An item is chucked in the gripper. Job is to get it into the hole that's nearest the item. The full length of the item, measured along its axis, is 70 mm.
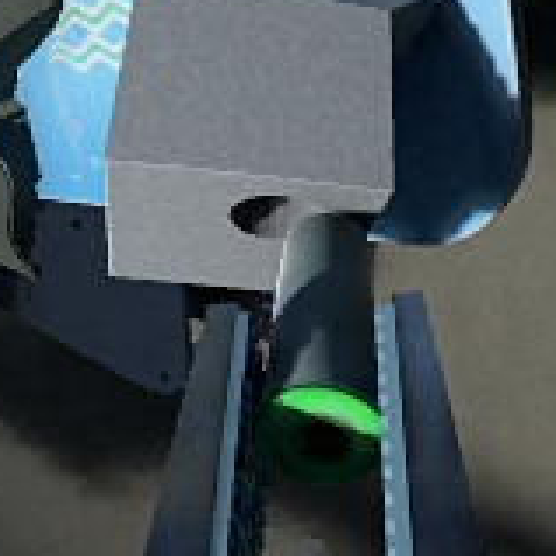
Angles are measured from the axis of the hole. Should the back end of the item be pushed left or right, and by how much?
Right, 2°
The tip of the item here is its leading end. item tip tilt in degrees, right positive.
2
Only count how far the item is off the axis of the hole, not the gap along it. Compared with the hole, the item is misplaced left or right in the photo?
Right
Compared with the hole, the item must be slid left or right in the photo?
Left
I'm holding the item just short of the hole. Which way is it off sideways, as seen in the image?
Right.
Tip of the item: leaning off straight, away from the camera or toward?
Away
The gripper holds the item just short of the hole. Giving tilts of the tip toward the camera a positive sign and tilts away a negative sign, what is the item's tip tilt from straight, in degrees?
-39°
